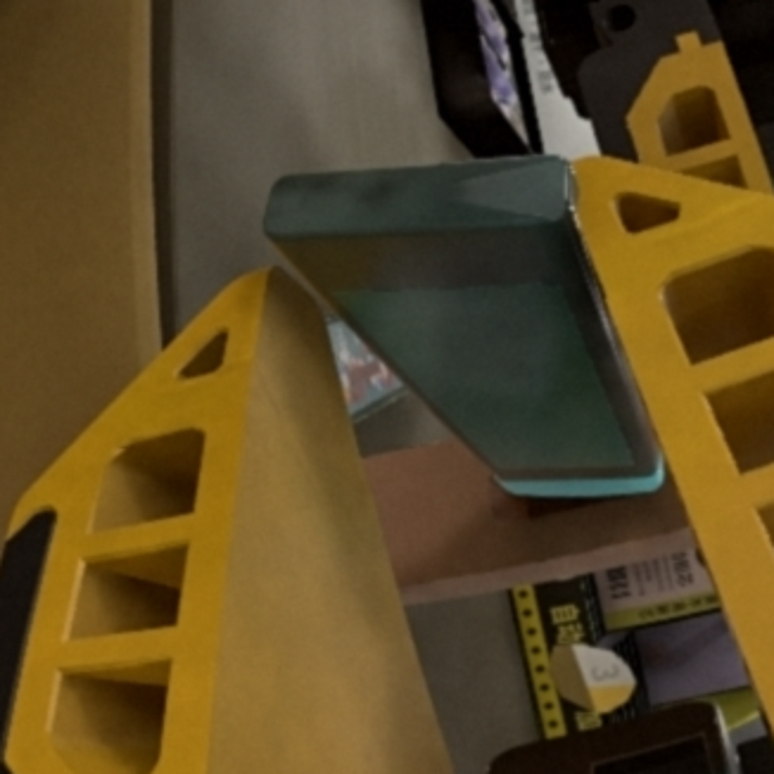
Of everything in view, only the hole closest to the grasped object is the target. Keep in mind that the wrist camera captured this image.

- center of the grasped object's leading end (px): (586,477)
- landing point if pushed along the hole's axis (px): (597,484)

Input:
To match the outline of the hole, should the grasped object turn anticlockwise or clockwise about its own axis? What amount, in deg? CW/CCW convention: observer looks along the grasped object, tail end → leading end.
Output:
anticlockwise, 11.1 degrees

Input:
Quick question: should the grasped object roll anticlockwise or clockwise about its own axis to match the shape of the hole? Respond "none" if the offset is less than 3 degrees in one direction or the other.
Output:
anticlockwise

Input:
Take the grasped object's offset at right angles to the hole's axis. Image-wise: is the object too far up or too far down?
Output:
Too far down

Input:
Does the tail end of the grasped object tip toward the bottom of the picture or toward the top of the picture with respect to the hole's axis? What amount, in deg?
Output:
up, 3.6 degrees

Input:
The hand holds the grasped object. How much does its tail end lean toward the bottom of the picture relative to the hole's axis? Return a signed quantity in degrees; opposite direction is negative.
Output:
-3.6
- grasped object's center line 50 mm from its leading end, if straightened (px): (507,425)
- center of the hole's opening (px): (568,481)

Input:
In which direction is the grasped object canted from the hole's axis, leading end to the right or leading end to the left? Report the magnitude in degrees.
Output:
left, 5.6 degrees

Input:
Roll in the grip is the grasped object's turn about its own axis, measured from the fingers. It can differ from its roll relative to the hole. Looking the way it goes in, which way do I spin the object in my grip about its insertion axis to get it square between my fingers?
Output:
Counterclockwise

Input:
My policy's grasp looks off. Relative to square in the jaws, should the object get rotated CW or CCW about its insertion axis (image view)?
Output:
CCW
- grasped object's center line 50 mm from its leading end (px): (538,403)
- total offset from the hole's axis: 6.3 mm
